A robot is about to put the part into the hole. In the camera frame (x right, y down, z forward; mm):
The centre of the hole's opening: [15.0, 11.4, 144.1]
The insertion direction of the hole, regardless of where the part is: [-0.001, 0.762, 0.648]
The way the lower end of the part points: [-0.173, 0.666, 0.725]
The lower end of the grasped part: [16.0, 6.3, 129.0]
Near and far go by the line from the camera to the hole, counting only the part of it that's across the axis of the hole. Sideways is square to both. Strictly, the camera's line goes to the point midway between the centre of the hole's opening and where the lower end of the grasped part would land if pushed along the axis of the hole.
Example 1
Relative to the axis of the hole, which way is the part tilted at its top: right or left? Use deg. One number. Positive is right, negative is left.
10.9
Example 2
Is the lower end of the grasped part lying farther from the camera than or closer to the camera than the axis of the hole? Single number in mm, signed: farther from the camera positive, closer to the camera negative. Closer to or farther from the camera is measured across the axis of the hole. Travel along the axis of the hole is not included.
-8.0
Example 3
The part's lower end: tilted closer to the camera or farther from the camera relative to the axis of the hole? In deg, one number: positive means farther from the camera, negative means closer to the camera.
5.4
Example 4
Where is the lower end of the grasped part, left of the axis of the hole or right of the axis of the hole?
Right
